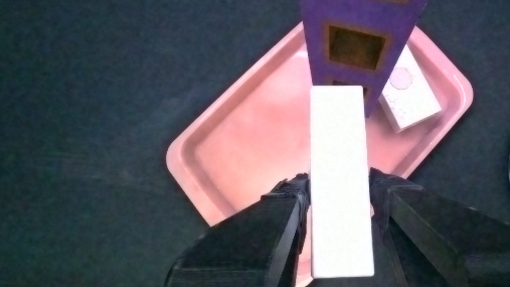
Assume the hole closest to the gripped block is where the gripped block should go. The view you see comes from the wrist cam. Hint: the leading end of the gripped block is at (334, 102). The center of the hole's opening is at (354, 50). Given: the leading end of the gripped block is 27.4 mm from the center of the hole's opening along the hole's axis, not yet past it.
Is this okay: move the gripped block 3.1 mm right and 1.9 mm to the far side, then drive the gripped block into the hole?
Not yet. Tilt the gripped block's tail end 15 deg left and 9 deg to the far side, pivoting on its leading end. Then make that move, and push it straight in.

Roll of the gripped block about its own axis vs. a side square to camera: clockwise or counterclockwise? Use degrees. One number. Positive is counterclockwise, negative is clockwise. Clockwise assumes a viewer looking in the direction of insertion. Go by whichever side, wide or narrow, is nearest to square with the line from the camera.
-3

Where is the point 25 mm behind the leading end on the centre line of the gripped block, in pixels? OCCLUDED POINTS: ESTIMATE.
(336, 156)

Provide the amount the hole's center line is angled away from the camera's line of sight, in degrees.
67

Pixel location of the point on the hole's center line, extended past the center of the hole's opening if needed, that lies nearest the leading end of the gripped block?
(341, 105)

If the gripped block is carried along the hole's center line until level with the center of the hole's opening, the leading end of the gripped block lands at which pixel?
(348, 47)
